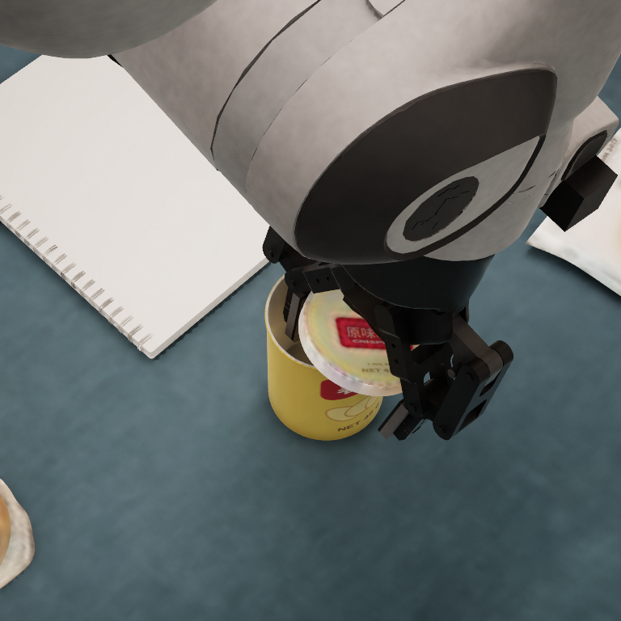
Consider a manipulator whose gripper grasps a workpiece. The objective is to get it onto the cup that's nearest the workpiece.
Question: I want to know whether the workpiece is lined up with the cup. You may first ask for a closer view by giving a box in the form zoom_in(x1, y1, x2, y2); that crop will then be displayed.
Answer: zoom_in(210, 130, 540, 460)
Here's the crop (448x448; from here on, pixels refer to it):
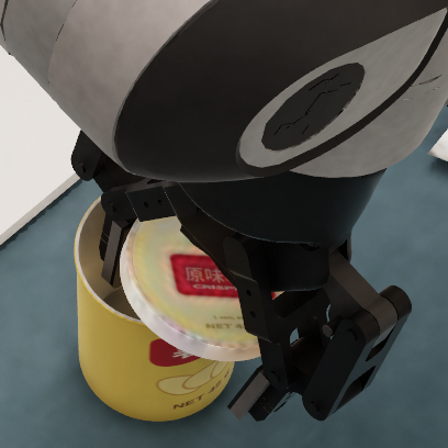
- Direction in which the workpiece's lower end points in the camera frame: [-0.27, 0.59, 0.76]
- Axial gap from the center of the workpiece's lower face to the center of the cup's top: 13.2 mm
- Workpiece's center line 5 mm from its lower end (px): [215, 274]
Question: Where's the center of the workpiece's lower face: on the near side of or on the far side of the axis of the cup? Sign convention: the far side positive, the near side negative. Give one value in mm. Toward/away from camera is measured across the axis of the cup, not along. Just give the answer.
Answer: -20.4
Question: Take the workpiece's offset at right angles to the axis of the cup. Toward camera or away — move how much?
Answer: 20.4 mm away from the camera.
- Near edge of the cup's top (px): [155, 326]
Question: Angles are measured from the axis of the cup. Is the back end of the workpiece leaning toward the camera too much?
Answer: No
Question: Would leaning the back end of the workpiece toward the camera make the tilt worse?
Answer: No
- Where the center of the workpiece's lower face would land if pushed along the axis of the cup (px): [209, 298]
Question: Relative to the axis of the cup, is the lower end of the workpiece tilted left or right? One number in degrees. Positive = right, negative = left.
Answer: -14
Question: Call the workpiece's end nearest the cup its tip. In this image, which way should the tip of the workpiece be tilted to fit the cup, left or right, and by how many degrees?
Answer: Right, 14 degrees
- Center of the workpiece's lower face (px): [211, 281]
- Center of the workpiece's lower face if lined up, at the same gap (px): [162, 231]
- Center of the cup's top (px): [161, 248]
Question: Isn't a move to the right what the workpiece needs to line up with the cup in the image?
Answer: No
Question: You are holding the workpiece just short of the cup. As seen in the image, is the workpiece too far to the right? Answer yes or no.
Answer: Yes
